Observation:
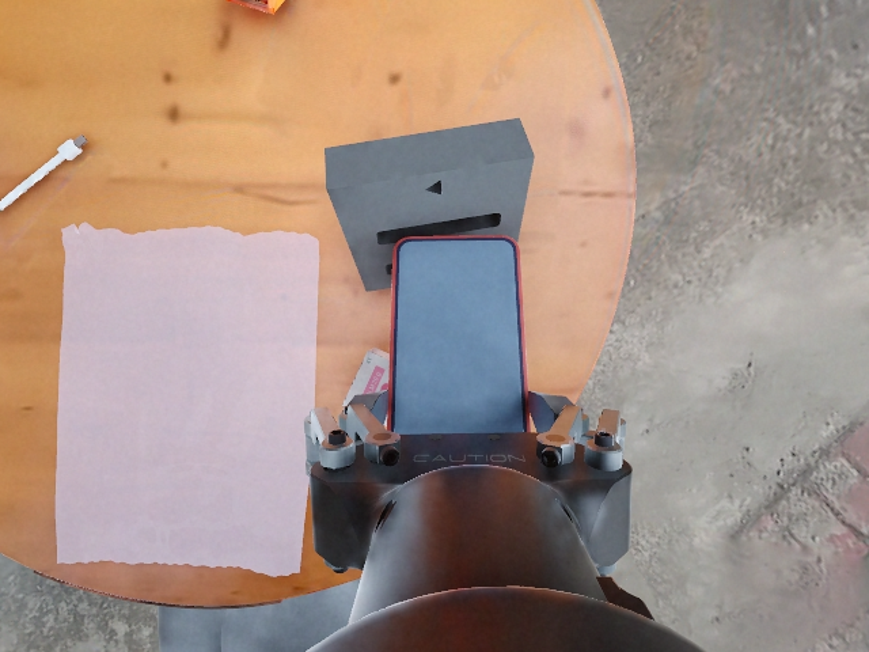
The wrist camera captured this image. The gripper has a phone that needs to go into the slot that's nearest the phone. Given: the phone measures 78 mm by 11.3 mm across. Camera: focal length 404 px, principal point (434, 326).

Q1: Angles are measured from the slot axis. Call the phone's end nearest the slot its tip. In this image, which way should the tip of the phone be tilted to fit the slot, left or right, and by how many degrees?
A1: Left, 11 degrees
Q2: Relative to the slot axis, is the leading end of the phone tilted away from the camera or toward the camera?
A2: toward
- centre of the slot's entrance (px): (438, 229)
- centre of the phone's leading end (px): (455, 238)
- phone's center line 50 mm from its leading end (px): (456, 314)
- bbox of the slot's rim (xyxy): [374, 212, 501, 245]
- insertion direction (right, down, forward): [-0.15, -0.87, 0.46]
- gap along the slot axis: 7.5 mm
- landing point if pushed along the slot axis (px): (453, 229)
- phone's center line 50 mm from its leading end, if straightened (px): (471, 306)
